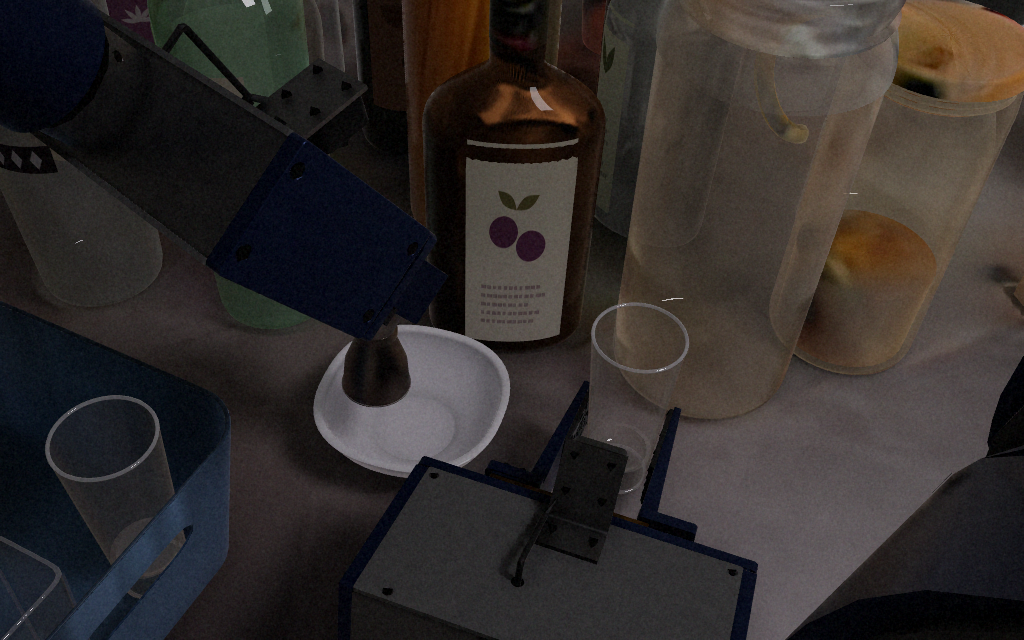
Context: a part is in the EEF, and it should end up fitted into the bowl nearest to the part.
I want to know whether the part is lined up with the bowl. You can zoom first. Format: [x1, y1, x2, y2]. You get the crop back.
[80, 100, 580, 600]
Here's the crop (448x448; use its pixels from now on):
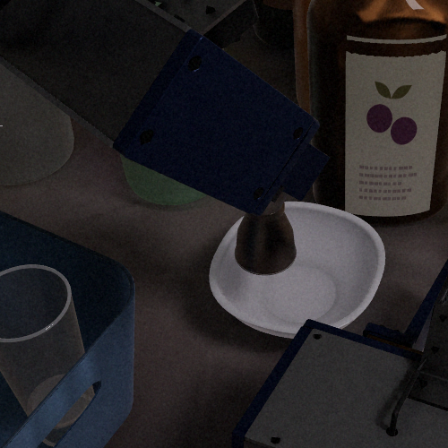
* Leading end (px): x=265, y=252
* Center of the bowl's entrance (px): x=298, y=262
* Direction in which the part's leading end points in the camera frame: [-0.08, 0.72, 0.69]
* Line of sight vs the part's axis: 43°
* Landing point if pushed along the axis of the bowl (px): x=268, y=280
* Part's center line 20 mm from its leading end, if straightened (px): x=263, y=228
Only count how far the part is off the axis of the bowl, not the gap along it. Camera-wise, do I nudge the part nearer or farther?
farther
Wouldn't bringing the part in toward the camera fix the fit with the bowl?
No
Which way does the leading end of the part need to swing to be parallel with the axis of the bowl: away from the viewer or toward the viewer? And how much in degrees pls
1° away
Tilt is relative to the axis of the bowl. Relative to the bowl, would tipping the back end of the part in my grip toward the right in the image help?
No
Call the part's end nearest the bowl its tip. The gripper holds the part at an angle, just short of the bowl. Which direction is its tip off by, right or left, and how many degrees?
Left, 3 degrees
